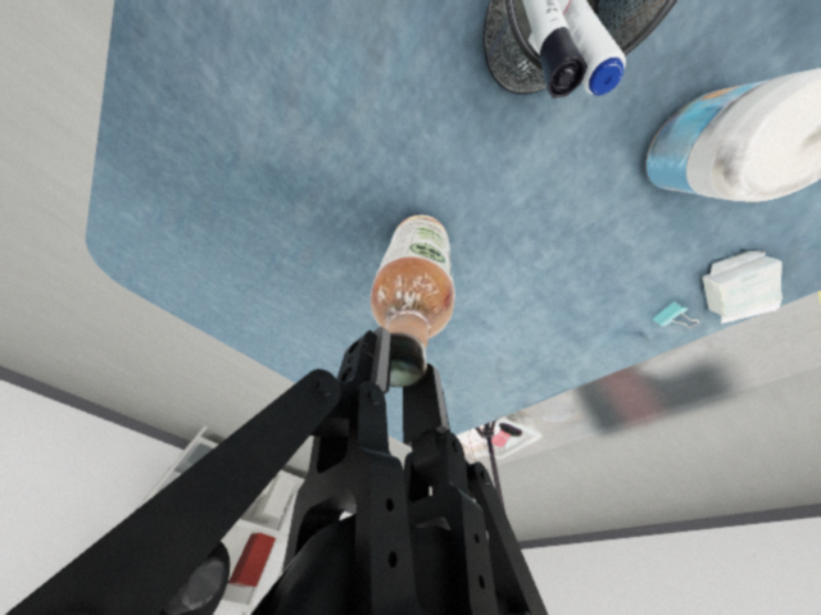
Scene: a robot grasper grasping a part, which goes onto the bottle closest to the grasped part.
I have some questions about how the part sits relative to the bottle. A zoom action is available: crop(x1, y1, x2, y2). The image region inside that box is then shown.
crop(320, 280, 450, 410)
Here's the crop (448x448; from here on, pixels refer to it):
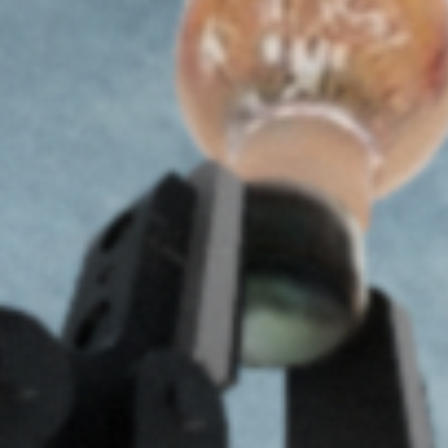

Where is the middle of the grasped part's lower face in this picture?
(272, 243)

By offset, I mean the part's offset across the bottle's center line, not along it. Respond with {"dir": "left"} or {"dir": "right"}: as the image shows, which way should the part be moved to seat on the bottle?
{"dir": "right"}

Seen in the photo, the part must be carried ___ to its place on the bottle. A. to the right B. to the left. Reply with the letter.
A

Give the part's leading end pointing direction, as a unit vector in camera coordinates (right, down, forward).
[0.01, -0.59, 0.80]

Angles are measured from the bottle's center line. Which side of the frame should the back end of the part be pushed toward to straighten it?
Left

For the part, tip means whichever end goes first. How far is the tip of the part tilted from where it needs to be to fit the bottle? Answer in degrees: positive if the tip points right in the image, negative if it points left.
-4.4°

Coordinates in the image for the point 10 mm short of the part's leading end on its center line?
(268, 291)

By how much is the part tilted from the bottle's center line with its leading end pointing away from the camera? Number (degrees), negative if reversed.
-1.2

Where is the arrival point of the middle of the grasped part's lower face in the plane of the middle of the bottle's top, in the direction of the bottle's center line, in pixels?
(280, 196)

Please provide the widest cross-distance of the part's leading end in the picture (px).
182

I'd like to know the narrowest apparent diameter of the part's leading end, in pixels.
127

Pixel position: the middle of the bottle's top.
(297, 211)

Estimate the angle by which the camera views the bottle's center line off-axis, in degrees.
43.1

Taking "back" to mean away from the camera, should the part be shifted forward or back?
back

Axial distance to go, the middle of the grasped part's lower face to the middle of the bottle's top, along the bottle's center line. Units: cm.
1.2 cm
